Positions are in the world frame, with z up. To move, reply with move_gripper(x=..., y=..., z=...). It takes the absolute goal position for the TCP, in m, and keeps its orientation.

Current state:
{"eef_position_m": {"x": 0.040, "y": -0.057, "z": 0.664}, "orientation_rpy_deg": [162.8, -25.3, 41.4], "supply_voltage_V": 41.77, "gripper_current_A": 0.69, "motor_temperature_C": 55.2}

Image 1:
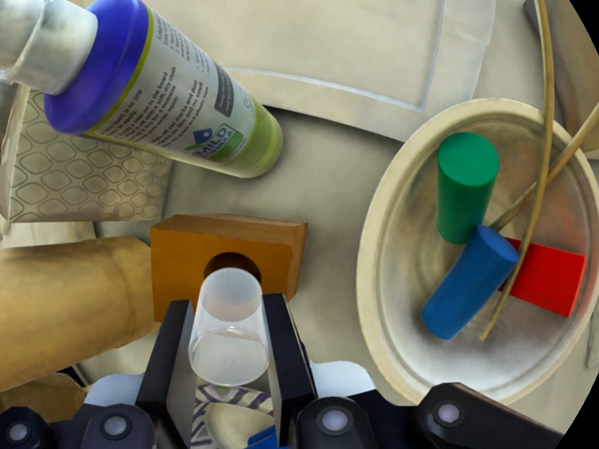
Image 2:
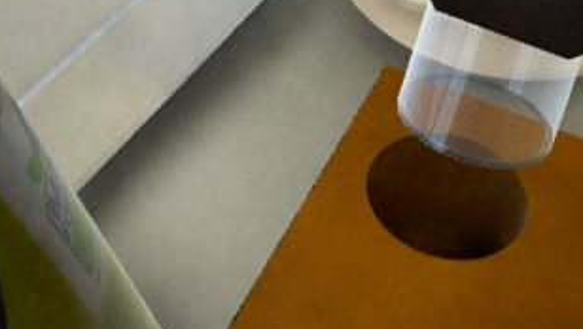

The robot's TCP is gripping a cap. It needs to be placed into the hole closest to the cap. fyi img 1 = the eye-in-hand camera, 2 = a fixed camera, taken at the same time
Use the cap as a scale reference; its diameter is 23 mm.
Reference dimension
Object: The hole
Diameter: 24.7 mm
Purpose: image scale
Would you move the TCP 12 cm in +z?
move_gripper(x=0.040, y=-0.057, z=0.784)
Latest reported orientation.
[162.8, -25.3, 41.4]
